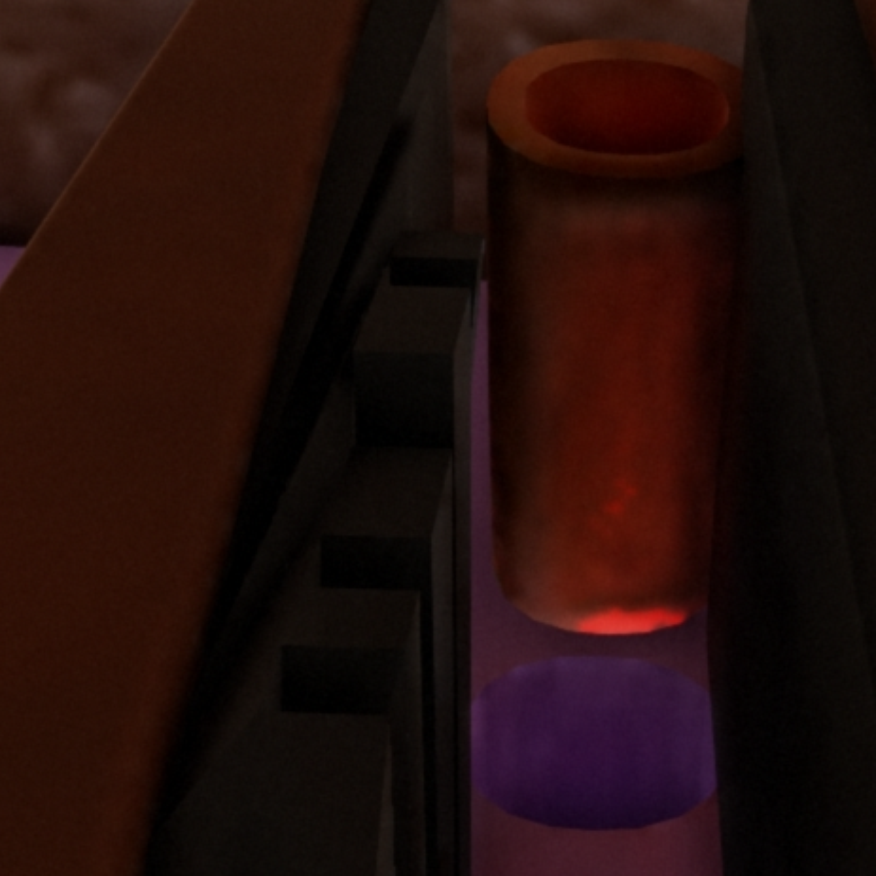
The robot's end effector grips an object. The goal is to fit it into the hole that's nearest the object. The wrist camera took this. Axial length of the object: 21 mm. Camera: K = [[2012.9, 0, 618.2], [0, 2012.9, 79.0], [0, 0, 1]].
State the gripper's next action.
Tilt the object's back end 7.6 deg farther from the camera, pivoting on its leading end. Then slide it straight in.
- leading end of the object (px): (608, 556)
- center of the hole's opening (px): (595, 738)
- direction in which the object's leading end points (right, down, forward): [-0.03, 0.81, 0.59]
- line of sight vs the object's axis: 40.8 deg
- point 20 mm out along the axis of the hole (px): (607, 314)
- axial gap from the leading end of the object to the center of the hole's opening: 9 mm
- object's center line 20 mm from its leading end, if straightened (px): (622, 76)
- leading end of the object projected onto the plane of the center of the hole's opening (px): (602, 740)
